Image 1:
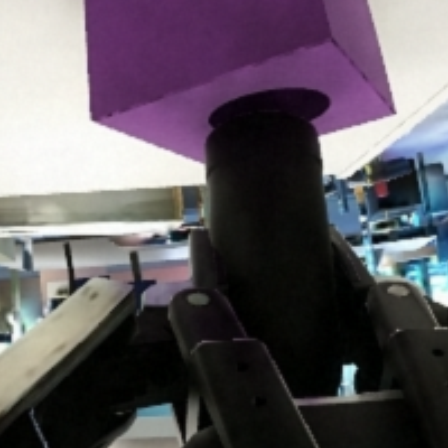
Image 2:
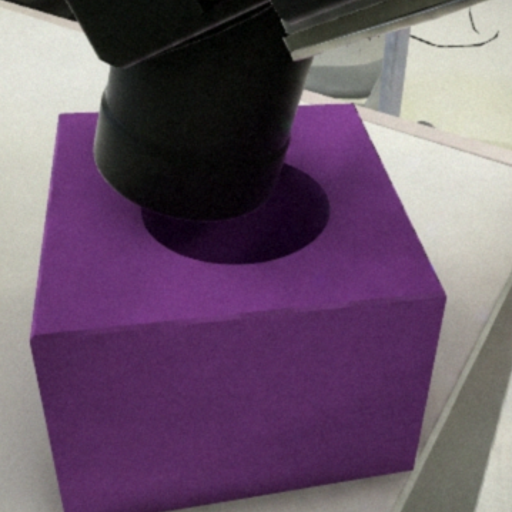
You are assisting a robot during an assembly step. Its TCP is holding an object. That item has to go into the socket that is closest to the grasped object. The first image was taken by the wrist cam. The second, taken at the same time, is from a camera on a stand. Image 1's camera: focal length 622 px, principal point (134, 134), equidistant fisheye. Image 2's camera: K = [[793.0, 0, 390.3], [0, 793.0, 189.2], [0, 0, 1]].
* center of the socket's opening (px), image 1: (269, 113)
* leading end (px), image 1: (261, 138)
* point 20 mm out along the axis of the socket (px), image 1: (281, 186)
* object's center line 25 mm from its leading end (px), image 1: (268, 221)
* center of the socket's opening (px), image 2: (237, 204)
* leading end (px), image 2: (186, 170)
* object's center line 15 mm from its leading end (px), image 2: (203, 98)
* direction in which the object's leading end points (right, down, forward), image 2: [-0.33, 0.80, 0.51]
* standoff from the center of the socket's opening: 0.32 cm
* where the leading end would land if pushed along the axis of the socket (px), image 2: (186, 186)
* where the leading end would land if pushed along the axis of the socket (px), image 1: (259, 127)

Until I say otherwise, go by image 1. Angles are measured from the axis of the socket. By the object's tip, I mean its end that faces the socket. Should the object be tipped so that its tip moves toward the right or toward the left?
Its tip should move toward the left.

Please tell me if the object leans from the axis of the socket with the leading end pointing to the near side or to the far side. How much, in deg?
12.8° to the far side

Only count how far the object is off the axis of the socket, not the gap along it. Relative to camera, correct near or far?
Near

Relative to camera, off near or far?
Far

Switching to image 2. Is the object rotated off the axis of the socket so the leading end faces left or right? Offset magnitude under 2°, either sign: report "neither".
left

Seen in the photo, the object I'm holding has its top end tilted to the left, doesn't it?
No
